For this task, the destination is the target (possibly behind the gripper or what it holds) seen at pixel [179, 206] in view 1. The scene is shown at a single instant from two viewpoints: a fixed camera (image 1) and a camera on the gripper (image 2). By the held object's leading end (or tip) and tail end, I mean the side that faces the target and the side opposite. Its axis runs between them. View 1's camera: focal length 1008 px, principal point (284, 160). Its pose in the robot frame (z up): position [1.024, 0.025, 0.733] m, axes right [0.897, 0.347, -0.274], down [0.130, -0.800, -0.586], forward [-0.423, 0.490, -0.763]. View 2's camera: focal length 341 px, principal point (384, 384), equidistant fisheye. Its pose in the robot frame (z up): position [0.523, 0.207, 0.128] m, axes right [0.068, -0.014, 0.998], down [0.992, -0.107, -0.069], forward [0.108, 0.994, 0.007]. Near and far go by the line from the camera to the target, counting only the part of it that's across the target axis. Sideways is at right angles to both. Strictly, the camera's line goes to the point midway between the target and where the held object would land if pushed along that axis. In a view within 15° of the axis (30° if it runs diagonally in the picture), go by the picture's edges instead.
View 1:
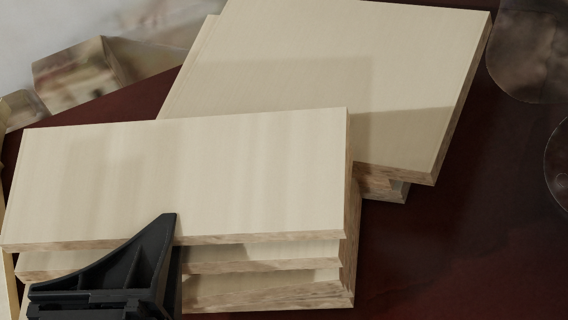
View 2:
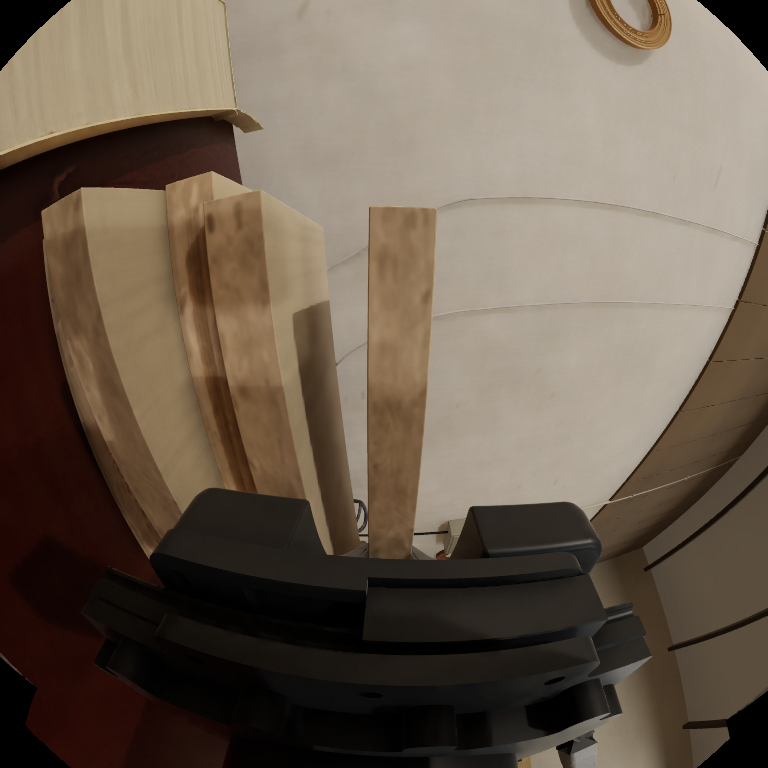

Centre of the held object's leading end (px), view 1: (178, 185)
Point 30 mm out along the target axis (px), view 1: (166, 185)
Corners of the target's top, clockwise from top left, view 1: (46, 164), (349, 139), (338, 256), (13, 272)
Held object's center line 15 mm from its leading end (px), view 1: (173, 176)
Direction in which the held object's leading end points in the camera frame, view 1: [0.20, 0.51, 0.83]
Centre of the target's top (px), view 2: (339, 502)
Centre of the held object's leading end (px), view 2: (378, 499)
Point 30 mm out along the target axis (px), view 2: (396, 499)
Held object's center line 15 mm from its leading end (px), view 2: (405, 501)
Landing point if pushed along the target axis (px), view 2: (342, 501)
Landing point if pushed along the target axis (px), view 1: (187, 199)
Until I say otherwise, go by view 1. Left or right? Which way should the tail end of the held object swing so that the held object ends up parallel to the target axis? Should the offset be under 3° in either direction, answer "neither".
neither
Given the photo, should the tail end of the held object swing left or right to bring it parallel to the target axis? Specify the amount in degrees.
Left, 1°
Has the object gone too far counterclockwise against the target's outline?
Yes
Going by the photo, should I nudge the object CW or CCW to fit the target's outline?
Nudge it 2° CW.
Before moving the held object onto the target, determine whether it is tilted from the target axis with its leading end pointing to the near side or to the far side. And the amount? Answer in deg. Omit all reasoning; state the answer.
Far side, 7°
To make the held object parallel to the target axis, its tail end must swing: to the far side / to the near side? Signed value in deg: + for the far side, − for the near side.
7
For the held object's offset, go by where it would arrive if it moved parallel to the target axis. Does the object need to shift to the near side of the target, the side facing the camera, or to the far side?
near
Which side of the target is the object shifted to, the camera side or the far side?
The far side, 2.6 mm.
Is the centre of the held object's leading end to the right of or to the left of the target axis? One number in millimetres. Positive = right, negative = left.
8.3
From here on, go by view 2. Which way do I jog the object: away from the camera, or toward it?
toward
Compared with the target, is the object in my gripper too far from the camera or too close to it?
It's too far from the camera.
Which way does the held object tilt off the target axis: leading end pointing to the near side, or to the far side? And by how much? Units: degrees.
Far side, 1°
